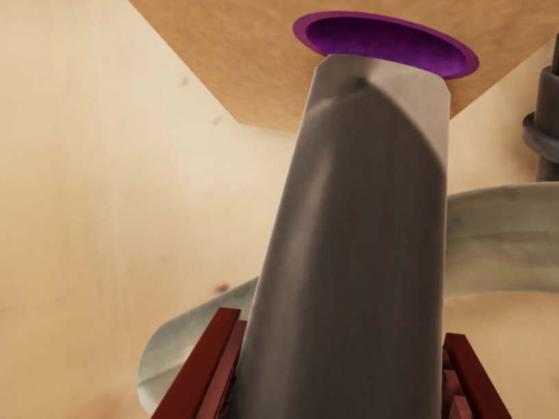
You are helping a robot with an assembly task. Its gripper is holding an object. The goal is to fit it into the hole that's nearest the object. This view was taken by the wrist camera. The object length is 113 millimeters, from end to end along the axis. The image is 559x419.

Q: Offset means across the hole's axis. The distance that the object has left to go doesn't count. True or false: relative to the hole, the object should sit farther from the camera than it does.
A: False
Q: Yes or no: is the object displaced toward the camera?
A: No
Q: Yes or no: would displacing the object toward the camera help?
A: Yes
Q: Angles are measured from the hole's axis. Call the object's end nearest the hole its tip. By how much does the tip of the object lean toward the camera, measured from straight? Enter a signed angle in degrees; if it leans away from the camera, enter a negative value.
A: 7°
